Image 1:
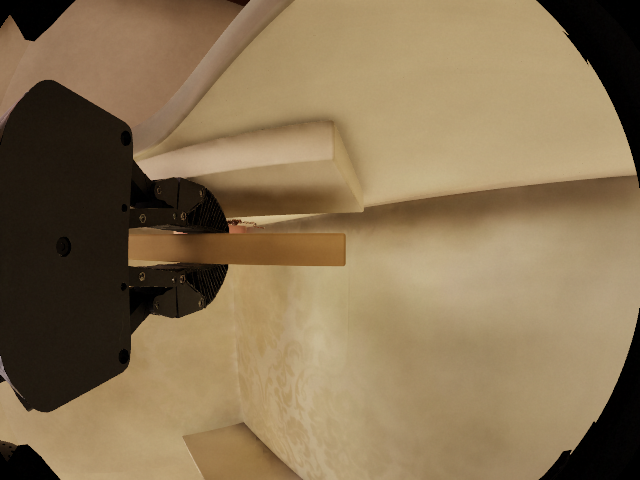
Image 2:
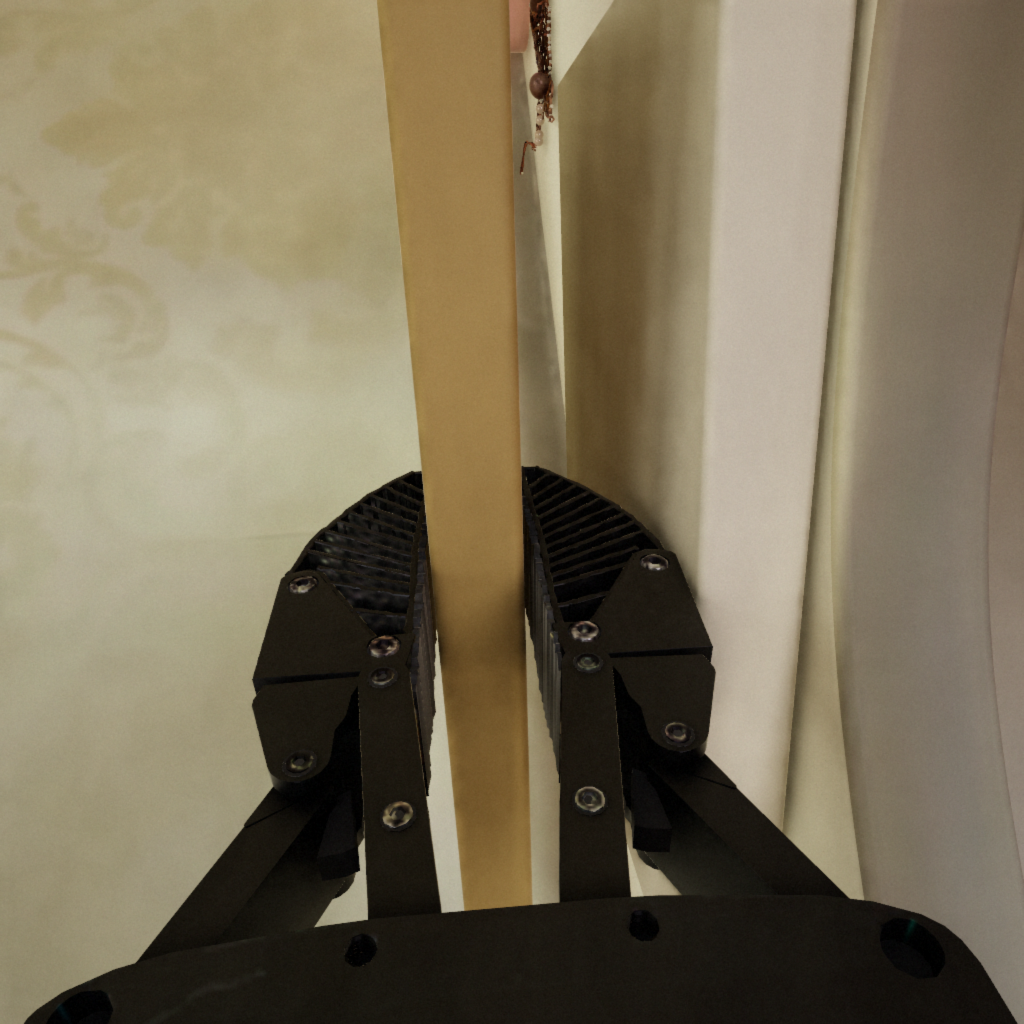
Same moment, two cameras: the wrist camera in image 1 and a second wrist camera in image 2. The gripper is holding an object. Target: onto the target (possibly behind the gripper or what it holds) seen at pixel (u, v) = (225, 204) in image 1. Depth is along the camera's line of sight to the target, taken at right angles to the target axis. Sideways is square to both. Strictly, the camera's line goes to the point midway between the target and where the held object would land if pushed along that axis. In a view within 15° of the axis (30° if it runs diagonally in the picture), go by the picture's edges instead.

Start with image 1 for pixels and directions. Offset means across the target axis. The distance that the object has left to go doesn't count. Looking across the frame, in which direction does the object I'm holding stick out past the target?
To the right.
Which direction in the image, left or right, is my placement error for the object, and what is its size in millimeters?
Right, 3 mm
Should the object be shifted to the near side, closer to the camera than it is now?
Yes
